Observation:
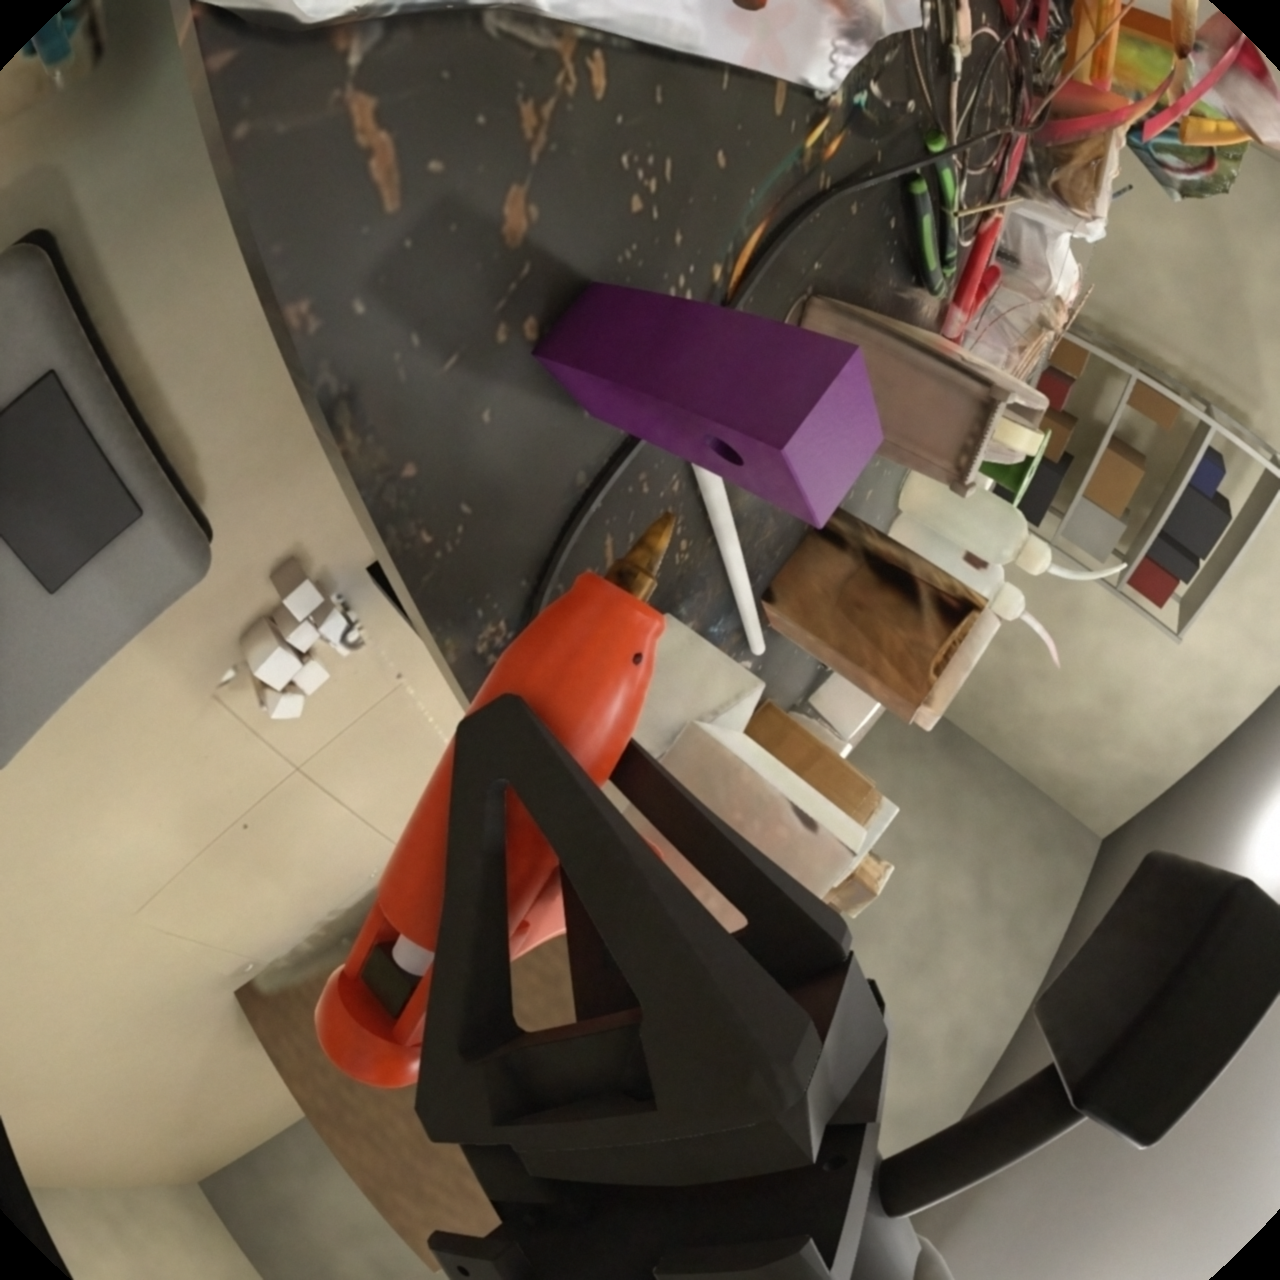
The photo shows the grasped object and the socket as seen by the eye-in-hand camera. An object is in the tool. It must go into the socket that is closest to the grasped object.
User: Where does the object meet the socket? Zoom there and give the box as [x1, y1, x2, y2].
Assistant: [550, 390, 880, 720]
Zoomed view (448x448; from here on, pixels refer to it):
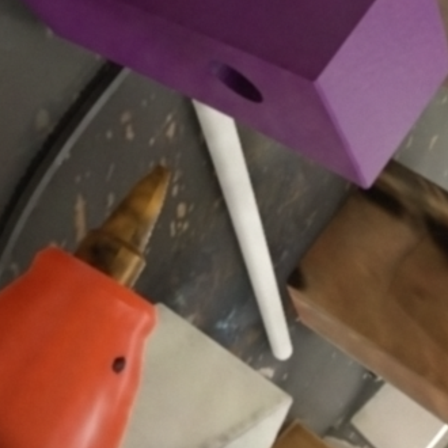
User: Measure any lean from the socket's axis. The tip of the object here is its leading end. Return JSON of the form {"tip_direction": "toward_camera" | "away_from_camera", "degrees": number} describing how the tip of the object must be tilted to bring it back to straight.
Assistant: {"tip_direction": "toward_camera", "degrees": 3}
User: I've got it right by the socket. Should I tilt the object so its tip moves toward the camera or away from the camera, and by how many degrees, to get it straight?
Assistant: Tip toward the camera, 3°
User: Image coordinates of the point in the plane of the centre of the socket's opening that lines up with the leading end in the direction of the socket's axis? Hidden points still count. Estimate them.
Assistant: (241, 66)
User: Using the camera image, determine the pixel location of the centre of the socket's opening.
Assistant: (235, 81)
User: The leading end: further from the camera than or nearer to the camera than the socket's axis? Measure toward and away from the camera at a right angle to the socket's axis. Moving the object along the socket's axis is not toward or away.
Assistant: nearer
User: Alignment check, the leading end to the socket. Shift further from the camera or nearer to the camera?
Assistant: further
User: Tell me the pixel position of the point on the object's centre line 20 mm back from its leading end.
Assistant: (96, 280)
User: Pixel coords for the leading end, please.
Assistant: (163, 168)
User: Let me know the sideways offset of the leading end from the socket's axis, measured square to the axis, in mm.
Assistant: 9.2
